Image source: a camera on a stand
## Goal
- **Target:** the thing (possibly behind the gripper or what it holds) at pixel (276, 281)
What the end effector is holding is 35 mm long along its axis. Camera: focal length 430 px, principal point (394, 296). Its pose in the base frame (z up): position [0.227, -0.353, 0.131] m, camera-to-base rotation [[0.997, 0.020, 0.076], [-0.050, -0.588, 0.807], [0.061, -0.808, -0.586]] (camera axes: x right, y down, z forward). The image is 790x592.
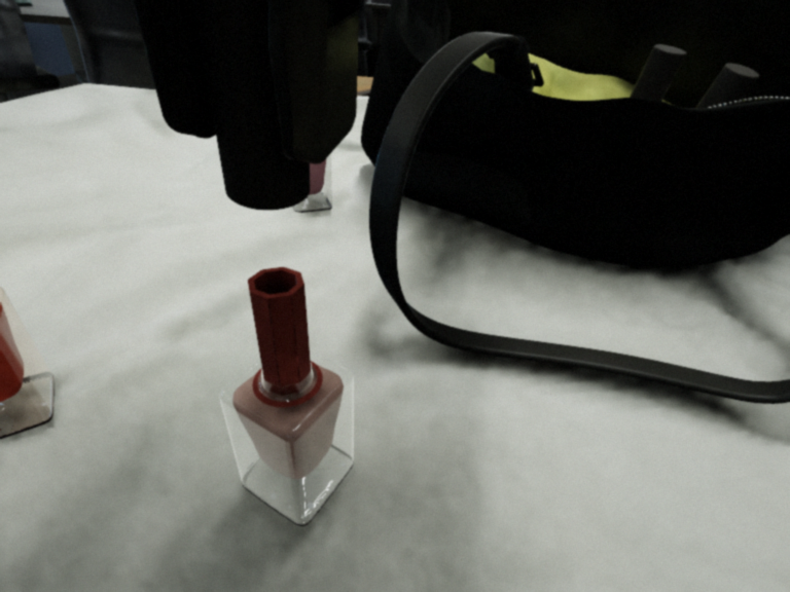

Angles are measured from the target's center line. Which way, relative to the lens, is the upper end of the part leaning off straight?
Toward the lens

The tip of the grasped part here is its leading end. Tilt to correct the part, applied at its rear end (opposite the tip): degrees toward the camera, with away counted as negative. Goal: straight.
-7°

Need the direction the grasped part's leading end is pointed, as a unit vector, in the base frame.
[-0.05, 0.11, -0.99]

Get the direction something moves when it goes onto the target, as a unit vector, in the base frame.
[0.00, 0.00, -1.00]

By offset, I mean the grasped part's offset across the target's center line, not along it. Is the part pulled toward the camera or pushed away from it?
pushed

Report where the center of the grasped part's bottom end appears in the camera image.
(268, 189)

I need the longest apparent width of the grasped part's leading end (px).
84 px

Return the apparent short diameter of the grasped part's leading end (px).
40 px

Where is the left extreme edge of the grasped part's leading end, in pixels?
(225, 190)

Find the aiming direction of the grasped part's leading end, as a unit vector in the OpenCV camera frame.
[-0.11, 0.74, 0.67]

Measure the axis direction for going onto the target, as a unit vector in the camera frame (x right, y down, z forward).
[-0.06, 0.81, 0.59]

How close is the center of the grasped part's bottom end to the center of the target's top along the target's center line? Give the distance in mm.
19.9 mm

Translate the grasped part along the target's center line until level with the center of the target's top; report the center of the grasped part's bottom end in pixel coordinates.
(278, 270)
